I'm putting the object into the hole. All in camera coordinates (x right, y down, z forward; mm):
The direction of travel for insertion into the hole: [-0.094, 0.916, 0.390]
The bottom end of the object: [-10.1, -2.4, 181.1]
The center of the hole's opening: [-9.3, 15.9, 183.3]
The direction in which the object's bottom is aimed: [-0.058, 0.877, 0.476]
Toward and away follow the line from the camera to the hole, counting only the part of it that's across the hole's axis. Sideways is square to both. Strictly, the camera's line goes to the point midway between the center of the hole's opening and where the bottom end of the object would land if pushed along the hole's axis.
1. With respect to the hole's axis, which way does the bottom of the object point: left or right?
right

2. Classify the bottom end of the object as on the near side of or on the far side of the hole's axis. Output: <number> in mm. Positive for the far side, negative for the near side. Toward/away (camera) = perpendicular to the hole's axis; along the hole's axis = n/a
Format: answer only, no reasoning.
5.2

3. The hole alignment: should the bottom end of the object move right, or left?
right

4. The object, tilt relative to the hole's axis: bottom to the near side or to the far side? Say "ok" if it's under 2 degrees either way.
far side
